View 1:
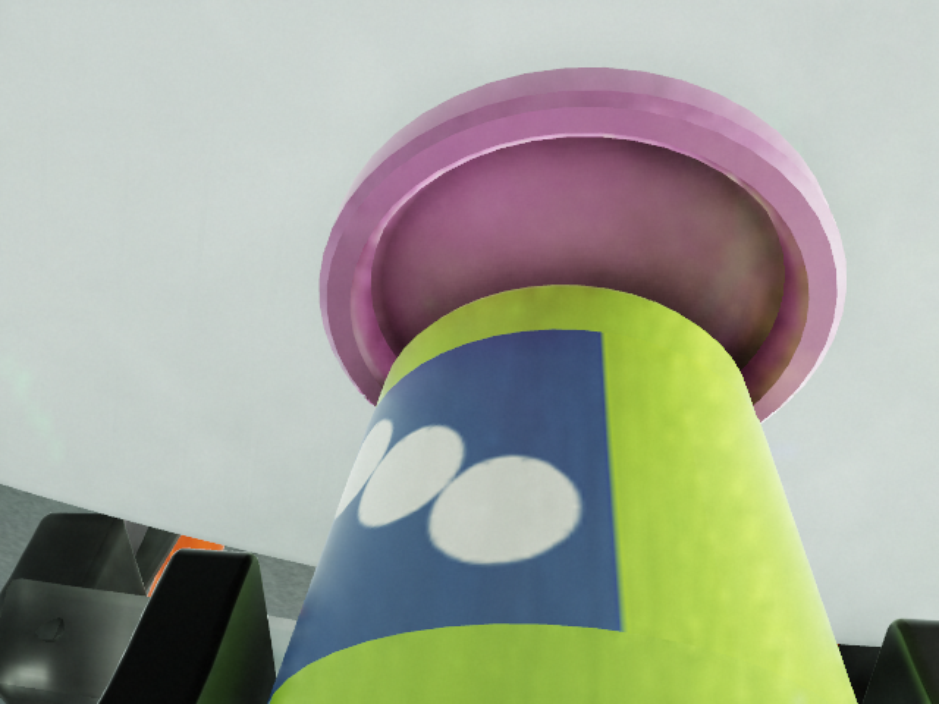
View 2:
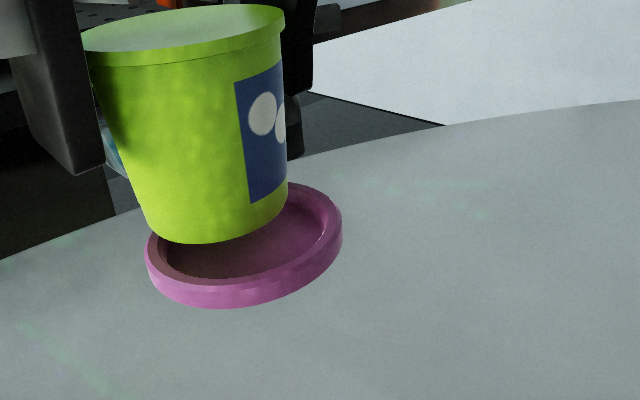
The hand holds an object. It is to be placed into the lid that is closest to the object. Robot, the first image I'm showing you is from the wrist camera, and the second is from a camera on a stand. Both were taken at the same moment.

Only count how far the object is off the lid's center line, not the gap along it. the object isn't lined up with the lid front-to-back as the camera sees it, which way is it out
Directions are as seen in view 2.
back, away from the camera
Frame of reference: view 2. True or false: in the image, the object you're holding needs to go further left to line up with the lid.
False
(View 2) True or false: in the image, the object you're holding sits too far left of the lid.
True
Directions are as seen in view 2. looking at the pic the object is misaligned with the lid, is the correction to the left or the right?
to the right
